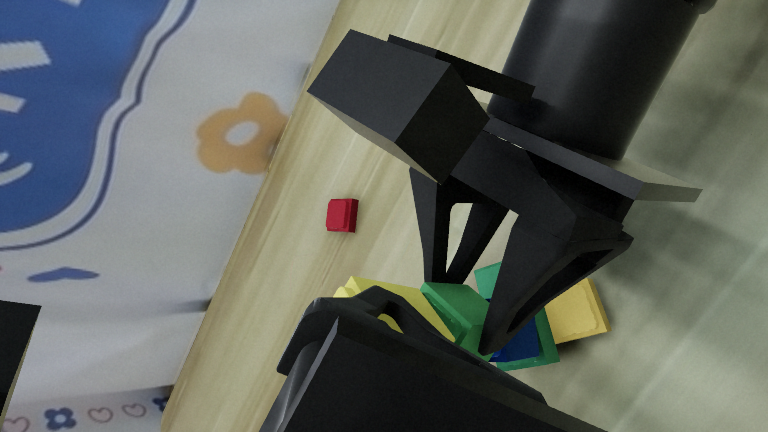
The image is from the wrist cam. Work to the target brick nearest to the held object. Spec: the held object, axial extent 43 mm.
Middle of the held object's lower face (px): [417, 339]
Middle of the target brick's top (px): [423, 331]
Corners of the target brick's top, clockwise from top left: [418, 288], [458, 326], [428, 376], [391, 334]
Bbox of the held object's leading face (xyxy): [384, 288, 457, 394]
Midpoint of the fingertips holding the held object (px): [371, 328]
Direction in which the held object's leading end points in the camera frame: [0.76, 0.24, 0.60]
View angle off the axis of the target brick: 38.1 degrees
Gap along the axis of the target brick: 3.5 mm
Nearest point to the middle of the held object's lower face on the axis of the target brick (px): [418, 331]
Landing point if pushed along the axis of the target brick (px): [422, 339]
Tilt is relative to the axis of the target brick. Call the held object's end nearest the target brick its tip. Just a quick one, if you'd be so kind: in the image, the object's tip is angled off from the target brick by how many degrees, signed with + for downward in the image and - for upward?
+6.8°
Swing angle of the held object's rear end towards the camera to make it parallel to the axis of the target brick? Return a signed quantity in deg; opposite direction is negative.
6.6
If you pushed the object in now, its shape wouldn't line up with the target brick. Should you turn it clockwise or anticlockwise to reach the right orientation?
Turn it anticlockwise.
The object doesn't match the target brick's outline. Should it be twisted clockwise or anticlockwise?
anticlockwise
